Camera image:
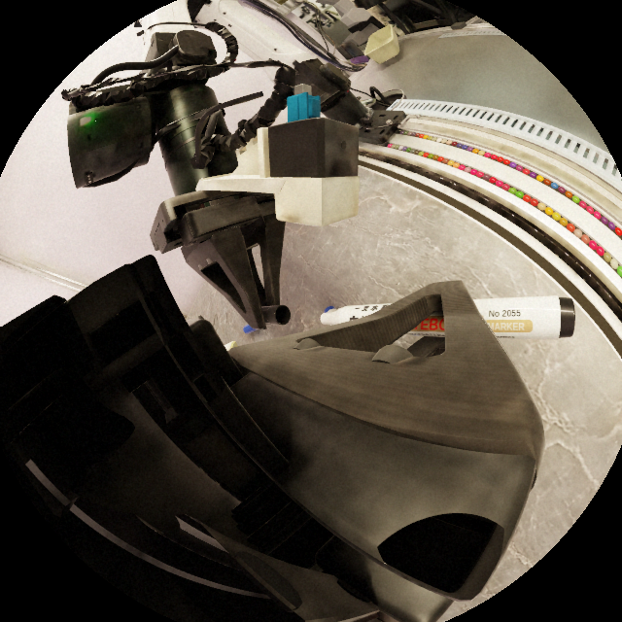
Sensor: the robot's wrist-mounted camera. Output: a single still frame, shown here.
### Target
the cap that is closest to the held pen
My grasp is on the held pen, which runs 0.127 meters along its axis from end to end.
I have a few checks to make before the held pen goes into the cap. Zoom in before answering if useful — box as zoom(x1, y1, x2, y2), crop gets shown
zoom(250, 260, 360, 370)
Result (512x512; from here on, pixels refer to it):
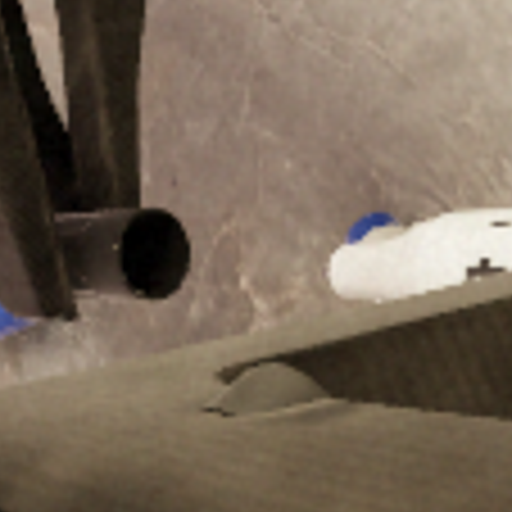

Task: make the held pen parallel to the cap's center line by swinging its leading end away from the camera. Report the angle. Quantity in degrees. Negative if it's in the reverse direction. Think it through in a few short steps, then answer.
Leading end at [324, 271]
20 mm back along its center line: [433, 272]
If it were straight, that would be at [448, 270]
The difference has a component of 13.5 px toward the camera
At about 5.21 px/mm, that's 13.5 / 5.21 = 2.6 mm
Its tail end leans asin(2.6 / 20) = 7° that way, so its leading end points away from the camera
Answer: -7

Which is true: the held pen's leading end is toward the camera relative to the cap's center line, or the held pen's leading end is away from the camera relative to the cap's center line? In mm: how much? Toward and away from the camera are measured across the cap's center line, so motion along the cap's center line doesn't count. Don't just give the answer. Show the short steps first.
Leading end at [324, 271], cap at [154, 254]
Gap along the axis ≈ 32.3 mm
Pushed straight in, it lands at [169, 271]
Its miss has a component of 14.9 px away from the camera
Scale that way ≈ 5.23 px/mm
Offset = 14.9 / 5.23 = 2.8 mm
Answer: 2.8 mm away

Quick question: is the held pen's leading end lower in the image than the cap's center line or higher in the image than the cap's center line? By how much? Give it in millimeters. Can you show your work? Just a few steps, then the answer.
Leading end at [324, 271], cap at [154, 254]
Gap along the axis ≈ 32.3 mm
Pushed straight in, it lands at [169, 271]
Its miss has a component of 17.1 px down in the image
Scale that way ≈ 6.64 px/mm
Offset = 17.1 / 6.64 = 2.6 mm
Answer: 2.6 mm lower

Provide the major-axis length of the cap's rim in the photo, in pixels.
82

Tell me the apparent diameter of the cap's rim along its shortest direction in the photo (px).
65

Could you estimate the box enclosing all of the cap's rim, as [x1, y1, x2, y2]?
[121, 213, 186, 295]

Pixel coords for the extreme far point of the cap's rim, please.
[186, 254]

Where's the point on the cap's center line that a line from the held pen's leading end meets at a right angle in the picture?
[309, 251]

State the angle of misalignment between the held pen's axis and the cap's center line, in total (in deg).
7
